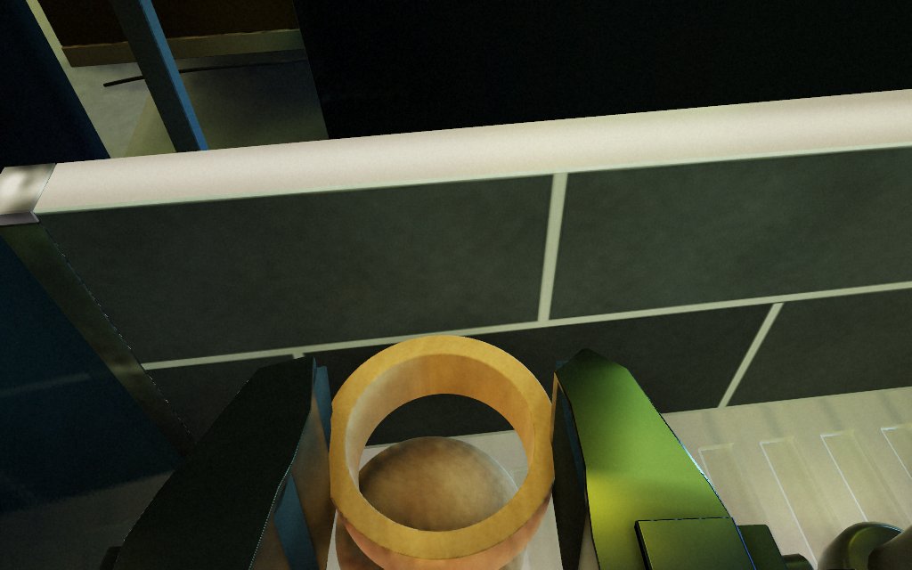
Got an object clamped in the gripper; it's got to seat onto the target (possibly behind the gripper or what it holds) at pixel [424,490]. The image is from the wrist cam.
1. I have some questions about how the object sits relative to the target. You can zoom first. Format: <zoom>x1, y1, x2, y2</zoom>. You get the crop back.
<zoom>360, 240, 690, 570</zoom>
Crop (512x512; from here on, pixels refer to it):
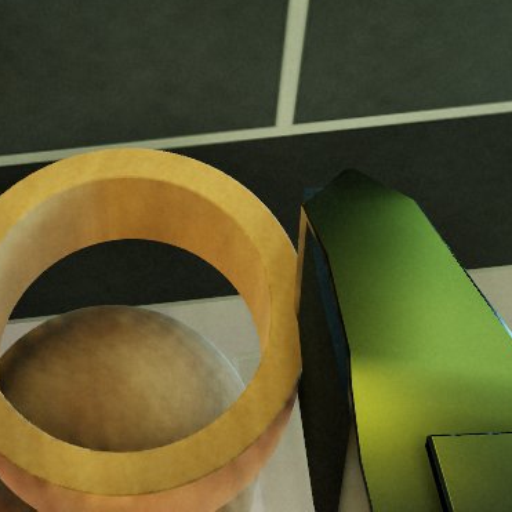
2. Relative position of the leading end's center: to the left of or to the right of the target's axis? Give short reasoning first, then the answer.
Leading end at (129, 356), target at (99, 388)
Gap along the axis ≈ 7.8 mm
Pushed straight on, it lands at (132, 382)
Its miss has a component of 32.7 px to the right
Scale that way ≈ 7.81 px/mm
Offset = 32.7 / 7.81 = 4.2 mm
=> right
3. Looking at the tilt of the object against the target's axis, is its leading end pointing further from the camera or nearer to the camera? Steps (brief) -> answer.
If it were straight, the object would be seen about 25° from end-on
It's seen about 22° from end-on
Its back end leans 25 - 22 = 3° nearer to the camera, so its leading end points further from the camera
=> further
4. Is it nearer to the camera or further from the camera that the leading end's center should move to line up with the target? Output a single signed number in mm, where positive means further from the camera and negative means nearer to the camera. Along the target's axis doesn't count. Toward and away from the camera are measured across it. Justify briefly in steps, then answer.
Leading end at (129, 356), target at (99, 388)
Gap along the axis ≈ 7.8 mm
Pushed straight on, it lands at (132, 382)
Its miss has a component of 1.0 px further from the camera
Scale that way ≈ 7.46 px/mm
Offset = 1.0 / 7.46 = 0.1 mm
=> -0.1
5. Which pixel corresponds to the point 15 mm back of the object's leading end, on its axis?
(124, 303)
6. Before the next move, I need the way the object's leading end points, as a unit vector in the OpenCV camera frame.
[0.02, 0.62, 0.78]
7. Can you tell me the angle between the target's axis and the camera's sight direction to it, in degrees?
24 degrees
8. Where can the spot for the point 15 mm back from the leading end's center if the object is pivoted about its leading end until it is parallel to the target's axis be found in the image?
(123, 296)
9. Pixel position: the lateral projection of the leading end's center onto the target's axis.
(95, 362)
